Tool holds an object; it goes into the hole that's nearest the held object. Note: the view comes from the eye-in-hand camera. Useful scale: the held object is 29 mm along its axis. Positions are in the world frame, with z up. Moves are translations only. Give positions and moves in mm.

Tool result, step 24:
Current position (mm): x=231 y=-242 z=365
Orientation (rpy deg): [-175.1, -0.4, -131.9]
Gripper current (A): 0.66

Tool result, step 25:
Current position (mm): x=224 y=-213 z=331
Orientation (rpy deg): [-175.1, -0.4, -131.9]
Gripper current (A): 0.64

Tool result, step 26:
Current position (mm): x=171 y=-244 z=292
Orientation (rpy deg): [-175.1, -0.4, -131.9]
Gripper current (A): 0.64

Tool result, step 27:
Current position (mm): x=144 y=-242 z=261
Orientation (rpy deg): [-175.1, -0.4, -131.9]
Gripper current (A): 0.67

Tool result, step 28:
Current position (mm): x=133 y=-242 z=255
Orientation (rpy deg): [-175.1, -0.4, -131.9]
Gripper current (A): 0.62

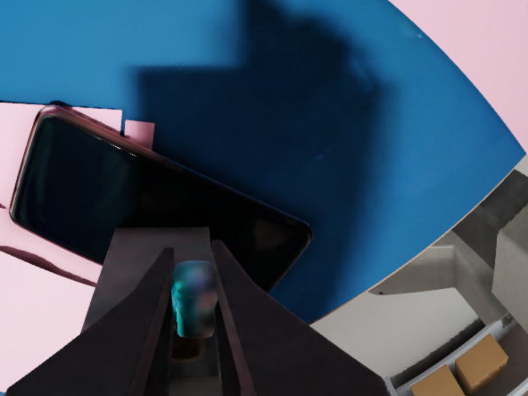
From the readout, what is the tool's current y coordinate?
-242

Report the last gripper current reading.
0.62 A
